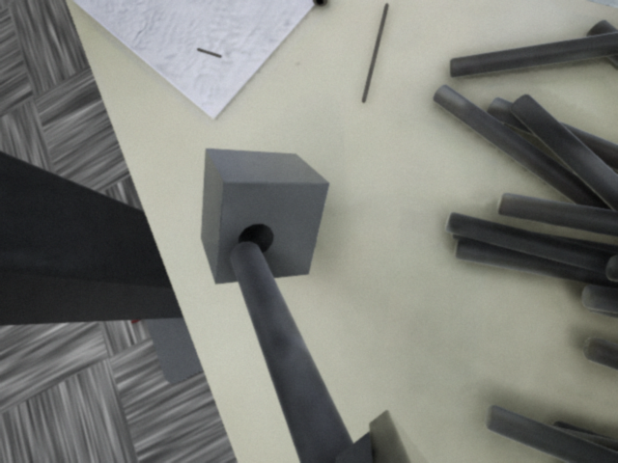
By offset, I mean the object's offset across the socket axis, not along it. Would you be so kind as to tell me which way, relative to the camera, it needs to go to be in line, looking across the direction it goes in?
Toward the camera

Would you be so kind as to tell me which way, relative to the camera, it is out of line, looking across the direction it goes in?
Away from the camera

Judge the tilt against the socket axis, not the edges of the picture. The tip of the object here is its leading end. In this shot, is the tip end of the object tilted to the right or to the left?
It's tilted to the right.

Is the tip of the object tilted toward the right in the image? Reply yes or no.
yes

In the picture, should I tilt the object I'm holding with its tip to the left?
Yes

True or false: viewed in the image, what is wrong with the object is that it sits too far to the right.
False
